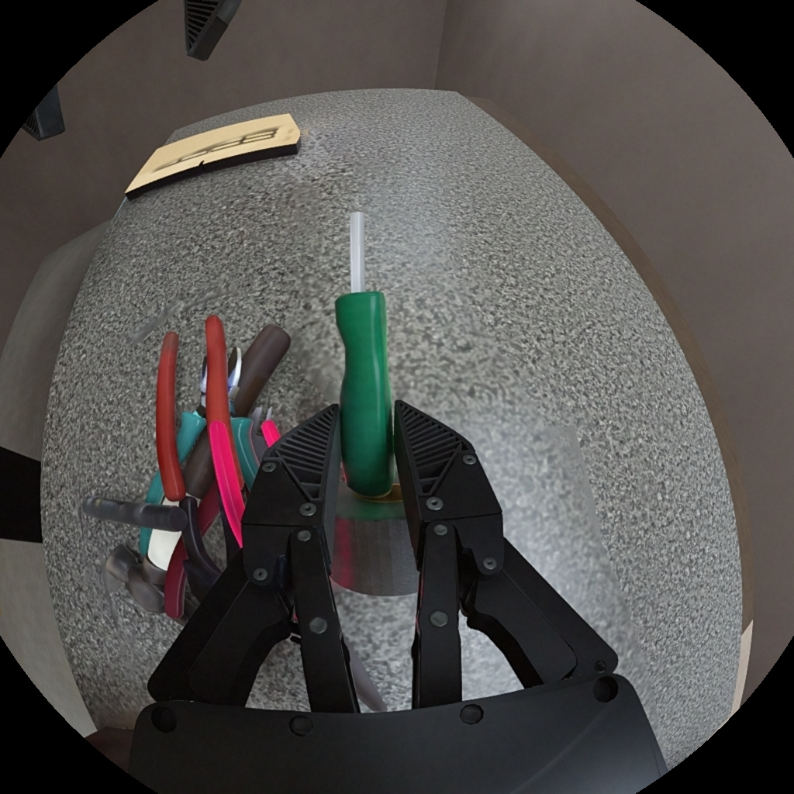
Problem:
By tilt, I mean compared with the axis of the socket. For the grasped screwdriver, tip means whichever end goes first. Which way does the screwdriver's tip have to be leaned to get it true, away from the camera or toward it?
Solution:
Toward

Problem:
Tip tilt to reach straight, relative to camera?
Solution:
13° toward the camera.

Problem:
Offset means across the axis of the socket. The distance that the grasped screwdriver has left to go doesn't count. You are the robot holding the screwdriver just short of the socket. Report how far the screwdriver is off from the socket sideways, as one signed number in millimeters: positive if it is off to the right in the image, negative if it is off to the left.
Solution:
-7 mm

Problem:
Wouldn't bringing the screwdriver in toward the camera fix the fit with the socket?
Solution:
No

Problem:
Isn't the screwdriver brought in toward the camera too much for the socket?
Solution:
Yes
